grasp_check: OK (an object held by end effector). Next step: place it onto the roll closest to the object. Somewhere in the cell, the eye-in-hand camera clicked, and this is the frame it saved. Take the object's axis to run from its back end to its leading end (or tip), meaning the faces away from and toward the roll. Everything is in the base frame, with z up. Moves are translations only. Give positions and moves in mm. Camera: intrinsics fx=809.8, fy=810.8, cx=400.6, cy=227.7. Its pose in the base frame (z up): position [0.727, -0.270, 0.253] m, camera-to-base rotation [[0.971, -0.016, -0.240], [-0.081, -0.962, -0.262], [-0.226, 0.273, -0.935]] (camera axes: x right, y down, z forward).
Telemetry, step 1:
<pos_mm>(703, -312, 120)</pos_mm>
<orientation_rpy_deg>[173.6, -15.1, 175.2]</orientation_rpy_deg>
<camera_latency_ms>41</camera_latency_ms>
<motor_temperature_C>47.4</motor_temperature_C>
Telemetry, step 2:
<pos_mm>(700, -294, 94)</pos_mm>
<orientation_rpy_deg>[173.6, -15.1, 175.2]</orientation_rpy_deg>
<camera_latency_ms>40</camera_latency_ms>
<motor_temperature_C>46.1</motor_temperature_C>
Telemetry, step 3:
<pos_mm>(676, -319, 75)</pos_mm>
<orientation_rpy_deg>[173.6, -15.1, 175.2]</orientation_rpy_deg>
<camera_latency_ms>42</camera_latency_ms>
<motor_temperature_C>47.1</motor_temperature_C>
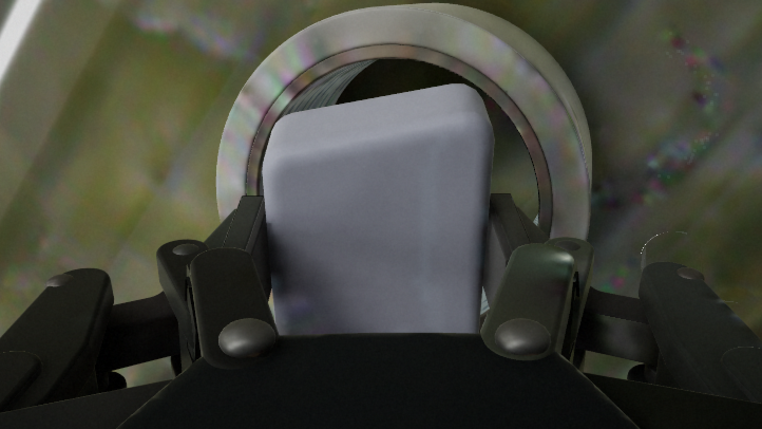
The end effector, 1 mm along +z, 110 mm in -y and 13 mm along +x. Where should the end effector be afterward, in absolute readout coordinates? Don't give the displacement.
(689, -429, 76)

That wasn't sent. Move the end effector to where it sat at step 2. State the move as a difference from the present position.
(24, 25, 19)

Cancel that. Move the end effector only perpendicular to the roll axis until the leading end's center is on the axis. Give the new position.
(676, -318, 75)

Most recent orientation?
[173.6, -15.1, 175.2]
